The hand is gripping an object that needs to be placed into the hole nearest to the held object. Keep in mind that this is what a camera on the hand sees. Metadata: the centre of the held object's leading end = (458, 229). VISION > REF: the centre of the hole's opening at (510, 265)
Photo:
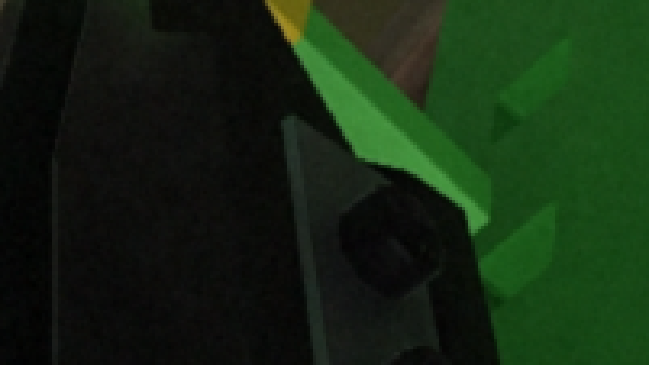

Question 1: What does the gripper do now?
Swing the object's tail end 3° down in the image, pivoting on its leading end. Twist it 6° clockwise, as seen from its tail end. Move the object 2 mm towards the camera. Then push it straight in.
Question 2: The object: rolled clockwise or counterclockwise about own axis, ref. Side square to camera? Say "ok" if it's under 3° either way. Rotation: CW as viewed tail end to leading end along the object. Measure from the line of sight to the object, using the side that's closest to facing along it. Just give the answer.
clockwise
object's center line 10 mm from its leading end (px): (360, 135)
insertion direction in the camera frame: [0.75, 0.66, 0.07]
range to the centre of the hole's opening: 15.1 cm
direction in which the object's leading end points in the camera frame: [0.71, 0.70, 0.07]
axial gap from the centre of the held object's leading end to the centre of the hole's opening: 4 mm
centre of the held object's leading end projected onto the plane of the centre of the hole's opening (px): (498, 263)
